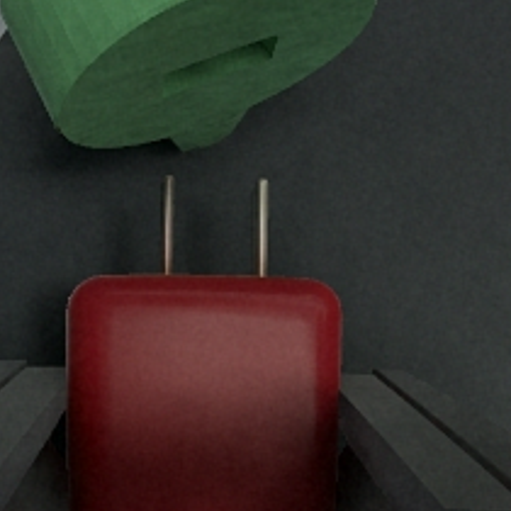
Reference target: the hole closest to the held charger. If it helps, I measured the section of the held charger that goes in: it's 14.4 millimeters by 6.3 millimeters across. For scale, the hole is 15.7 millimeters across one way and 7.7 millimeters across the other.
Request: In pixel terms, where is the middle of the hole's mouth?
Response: [219, 65]

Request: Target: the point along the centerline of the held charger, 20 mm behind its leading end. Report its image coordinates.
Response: [212, 321]

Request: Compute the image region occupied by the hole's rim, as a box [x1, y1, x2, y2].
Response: [161, 34, 279, 98]

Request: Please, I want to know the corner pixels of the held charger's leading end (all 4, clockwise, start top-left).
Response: [162, 174], [268, 177], [262, 187], [161, 185]

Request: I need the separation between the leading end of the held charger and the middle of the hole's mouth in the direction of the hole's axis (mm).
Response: 11.9

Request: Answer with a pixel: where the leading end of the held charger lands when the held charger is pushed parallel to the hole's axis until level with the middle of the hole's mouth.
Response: [178, 109]

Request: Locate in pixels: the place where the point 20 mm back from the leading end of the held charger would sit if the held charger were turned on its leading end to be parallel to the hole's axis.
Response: [274, 309]

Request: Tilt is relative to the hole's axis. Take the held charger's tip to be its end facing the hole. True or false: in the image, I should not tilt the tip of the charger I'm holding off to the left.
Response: False

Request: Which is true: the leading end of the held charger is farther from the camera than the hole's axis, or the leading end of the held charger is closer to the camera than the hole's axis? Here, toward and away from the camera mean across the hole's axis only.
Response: Farther

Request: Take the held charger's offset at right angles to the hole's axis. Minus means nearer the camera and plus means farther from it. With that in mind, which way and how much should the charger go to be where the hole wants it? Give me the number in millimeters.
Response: -9.2 mm

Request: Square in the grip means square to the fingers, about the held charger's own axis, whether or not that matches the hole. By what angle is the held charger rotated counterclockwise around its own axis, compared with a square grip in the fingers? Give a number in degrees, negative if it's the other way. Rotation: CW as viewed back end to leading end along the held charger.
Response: -3

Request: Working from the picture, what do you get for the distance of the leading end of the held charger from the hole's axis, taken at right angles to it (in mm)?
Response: 11.9
